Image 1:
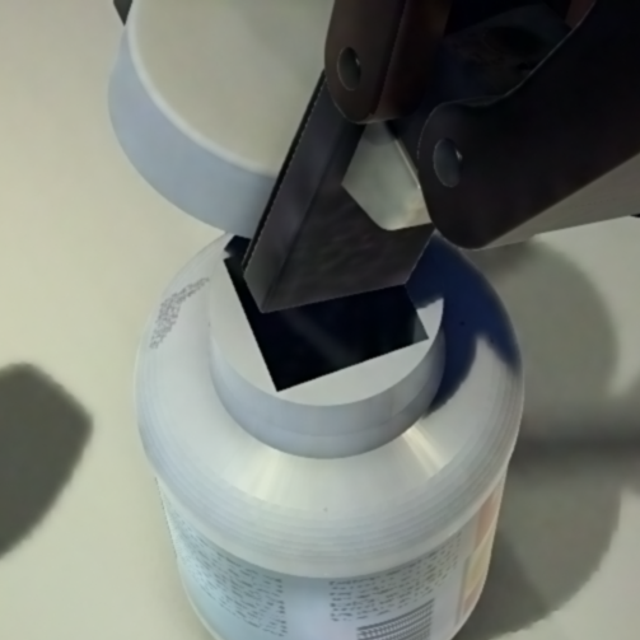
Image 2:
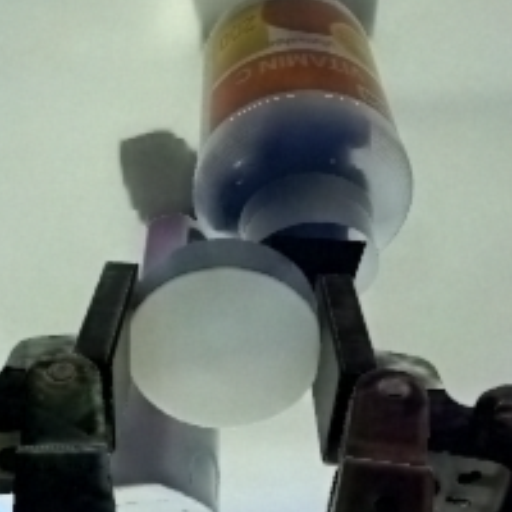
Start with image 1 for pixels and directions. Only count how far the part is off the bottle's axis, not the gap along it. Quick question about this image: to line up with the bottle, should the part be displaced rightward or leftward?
It should be displaced rightward.
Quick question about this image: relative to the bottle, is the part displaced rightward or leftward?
It's displaced leftward.
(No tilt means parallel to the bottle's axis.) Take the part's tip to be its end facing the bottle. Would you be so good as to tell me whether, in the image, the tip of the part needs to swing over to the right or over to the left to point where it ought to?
It needs to swing 19.0° over to the right.
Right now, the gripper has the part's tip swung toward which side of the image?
Left
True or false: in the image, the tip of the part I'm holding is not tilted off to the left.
False
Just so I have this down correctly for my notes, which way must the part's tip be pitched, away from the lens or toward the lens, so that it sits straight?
Away
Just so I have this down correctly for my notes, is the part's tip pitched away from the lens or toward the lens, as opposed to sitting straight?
Toward
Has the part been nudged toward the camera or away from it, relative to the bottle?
Away from it
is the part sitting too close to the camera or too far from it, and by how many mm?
too far from the camera, 18.3 mm
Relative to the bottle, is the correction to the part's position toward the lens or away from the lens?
Toward the lens
